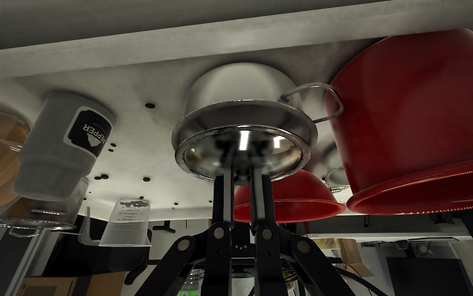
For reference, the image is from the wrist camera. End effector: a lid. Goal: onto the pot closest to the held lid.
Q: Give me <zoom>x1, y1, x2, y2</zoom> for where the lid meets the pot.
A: <zoom>120, 20, 380, 280</zoom>
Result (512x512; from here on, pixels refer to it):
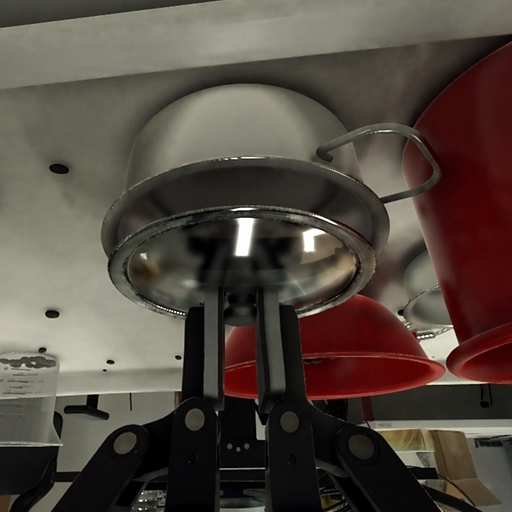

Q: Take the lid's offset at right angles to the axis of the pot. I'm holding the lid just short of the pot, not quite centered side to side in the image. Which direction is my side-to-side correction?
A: Rightward.

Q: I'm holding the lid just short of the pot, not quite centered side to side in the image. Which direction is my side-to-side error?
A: Leftward.

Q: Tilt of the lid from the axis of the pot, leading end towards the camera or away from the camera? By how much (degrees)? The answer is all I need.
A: 1° towards

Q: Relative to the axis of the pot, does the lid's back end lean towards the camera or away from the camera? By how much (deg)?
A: 1° away

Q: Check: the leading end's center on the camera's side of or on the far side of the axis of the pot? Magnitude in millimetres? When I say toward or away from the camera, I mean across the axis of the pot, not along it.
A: 9.4 mm to the far side

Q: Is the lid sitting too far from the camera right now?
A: Yes
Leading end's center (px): (240, 277)
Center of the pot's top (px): (244, 255)
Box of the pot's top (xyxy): [100, 155, 390, 305]
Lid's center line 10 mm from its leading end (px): (241, 302)
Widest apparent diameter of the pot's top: 290 px
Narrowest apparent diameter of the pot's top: 150 px
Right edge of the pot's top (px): (383, 251)
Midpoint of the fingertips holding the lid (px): (241, 299)
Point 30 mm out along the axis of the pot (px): (246, 337)
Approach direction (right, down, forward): [-0.01, -0.87, 0.50]
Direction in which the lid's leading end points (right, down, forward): [-0.01, -0.87, 0.49]
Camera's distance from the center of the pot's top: 13.2 cm
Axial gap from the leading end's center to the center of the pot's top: 4.2 mm
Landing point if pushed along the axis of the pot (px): (240, 267)
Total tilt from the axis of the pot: 1°
